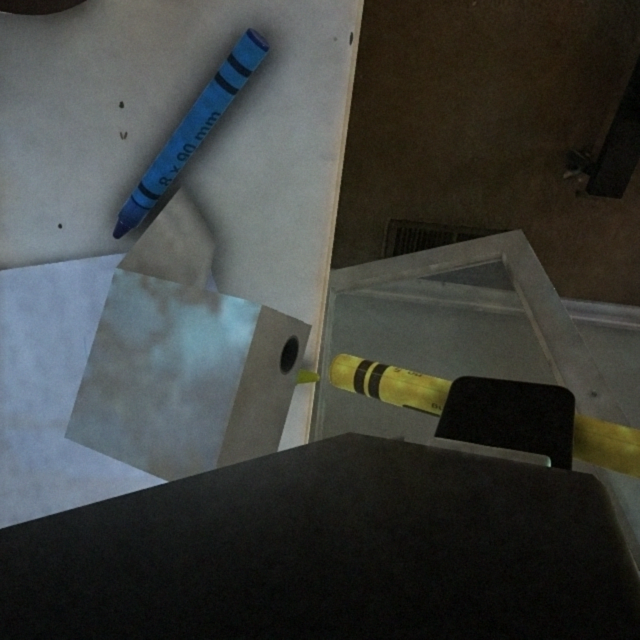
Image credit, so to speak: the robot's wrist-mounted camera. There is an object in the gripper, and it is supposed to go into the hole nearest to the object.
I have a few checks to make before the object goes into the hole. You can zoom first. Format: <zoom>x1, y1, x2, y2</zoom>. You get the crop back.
<zoom>160, 230, 450, 520</zoom>
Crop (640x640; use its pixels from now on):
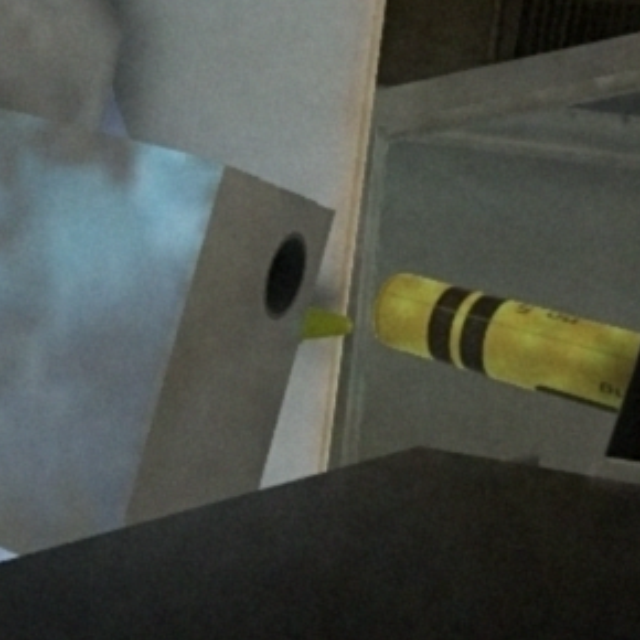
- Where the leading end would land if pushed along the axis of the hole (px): [270, 273]
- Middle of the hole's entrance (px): [285, 276]
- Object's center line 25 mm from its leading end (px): [604, 367]

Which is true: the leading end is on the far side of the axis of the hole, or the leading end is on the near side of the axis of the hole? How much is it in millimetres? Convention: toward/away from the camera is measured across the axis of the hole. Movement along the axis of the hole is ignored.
Near side, 4.4 mm
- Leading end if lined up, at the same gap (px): [405, 309]
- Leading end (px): [392, 308]
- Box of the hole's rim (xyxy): [266, 237, 304, 314]
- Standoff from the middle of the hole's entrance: 15.3 mm
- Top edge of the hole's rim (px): [296, 238]

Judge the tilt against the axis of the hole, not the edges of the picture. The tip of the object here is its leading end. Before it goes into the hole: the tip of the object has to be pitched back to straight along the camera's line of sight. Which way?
Toward the lens

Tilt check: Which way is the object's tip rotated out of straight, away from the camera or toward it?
The tip is rotated 13° away from the camera.
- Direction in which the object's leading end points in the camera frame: [-0.80, -0.18, 0.57]
